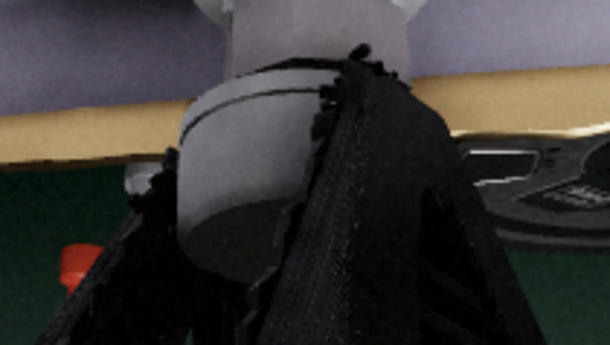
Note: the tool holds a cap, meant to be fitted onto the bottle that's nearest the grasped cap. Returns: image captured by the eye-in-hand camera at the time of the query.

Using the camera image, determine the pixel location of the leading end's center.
(296,129)

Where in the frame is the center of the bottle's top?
(316,99)

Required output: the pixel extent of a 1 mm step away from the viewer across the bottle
3.3

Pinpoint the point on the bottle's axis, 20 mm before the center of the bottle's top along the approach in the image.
(322,258)

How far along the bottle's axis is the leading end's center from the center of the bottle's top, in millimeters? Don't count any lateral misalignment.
3.2 mm

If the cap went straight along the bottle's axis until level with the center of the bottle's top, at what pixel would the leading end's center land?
(296,105)

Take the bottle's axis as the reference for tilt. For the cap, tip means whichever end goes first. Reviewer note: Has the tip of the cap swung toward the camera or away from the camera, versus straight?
The tip has swung 5° away from the camera.

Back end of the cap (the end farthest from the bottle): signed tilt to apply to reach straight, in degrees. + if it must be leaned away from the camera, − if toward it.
5°

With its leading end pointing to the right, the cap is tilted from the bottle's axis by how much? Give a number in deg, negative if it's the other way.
-1

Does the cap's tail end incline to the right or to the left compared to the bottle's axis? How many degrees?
Right, 1°

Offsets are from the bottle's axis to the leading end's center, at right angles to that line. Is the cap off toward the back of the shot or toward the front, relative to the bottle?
Toward the back
